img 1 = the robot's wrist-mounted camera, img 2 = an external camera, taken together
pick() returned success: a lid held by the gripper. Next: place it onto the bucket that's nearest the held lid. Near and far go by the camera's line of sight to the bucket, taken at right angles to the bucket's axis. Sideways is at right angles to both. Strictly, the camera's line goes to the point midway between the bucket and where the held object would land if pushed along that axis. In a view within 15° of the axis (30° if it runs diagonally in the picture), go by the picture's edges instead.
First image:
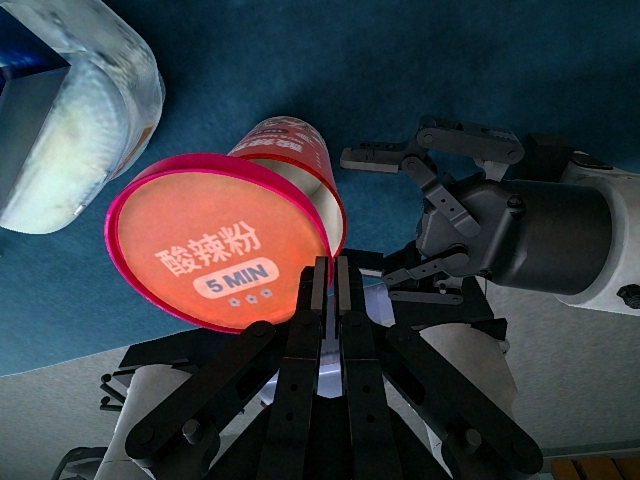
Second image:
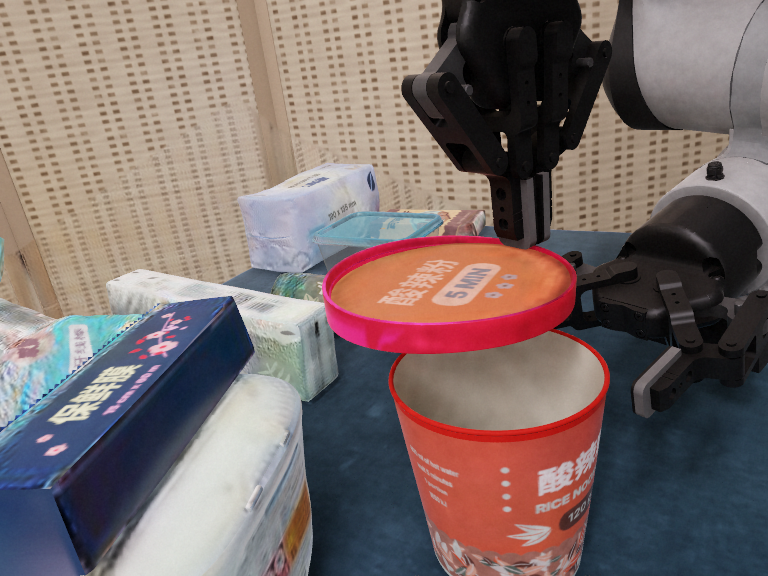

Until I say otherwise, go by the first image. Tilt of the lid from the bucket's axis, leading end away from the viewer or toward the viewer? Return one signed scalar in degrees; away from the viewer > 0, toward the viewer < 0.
1
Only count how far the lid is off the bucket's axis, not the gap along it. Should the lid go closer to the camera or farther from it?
Farther
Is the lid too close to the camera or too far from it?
Too close
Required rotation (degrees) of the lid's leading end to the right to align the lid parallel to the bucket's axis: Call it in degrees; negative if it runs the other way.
0
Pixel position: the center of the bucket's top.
(268, 230)
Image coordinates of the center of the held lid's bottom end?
(229, 253)
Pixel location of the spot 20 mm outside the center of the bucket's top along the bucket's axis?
(263, 249)
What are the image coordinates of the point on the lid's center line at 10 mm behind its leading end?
(224, 264)
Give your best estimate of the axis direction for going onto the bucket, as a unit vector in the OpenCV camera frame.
[0.02, -0.63, 0.78]
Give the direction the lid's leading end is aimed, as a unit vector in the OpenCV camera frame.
[0.02, -0.62, 0.79]
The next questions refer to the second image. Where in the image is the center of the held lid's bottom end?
(447, 299)
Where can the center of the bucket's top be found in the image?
(494, 368)
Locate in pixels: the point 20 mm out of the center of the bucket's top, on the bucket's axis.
(492, 333)
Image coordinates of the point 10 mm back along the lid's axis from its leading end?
(445, 281)
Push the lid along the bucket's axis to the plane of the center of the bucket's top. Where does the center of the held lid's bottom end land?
(453, 371)
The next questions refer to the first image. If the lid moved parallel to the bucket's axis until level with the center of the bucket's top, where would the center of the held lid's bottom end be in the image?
(243, 213)
